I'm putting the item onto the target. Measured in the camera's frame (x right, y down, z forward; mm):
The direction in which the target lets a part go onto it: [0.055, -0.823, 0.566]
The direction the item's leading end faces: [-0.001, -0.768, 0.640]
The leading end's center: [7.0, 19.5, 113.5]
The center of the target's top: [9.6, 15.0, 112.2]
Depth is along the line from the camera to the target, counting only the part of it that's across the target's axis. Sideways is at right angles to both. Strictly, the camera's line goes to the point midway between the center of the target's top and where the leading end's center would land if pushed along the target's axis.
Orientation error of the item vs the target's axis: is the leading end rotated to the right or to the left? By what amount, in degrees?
3 deg left
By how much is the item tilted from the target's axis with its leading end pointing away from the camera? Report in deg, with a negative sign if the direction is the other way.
5
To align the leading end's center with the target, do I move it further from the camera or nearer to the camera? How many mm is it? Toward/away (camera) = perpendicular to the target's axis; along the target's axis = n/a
3.5 mm nearer
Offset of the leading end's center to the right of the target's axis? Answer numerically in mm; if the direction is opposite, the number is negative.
-2.6
